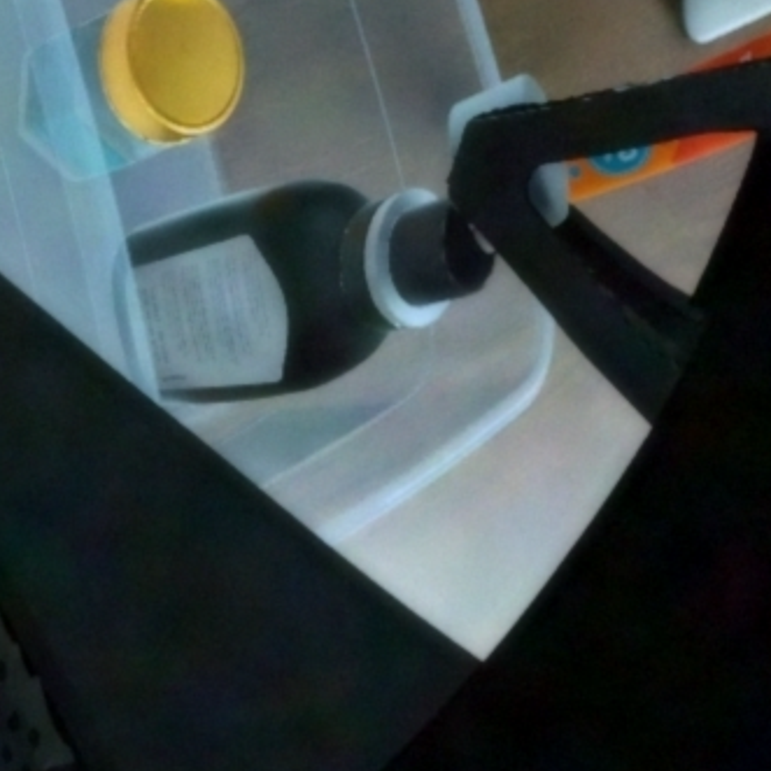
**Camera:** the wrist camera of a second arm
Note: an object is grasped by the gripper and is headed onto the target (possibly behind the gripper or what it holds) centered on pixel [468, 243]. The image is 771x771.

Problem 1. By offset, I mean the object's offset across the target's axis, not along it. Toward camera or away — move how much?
16.6 mm away from the camera.
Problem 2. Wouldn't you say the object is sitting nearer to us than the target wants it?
Yes
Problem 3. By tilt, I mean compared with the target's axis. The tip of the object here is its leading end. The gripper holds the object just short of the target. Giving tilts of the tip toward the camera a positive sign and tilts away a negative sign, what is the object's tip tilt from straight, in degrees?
+22.7°
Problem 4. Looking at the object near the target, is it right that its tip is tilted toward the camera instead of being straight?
Yes
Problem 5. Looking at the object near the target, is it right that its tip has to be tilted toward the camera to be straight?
No
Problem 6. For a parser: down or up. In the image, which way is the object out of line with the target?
up
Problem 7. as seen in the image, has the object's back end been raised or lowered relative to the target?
it's been raised.
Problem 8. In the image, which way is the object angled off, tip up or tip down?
Tip down
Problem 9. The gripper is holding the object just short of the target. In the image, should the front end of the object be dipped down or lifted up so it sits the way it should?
up
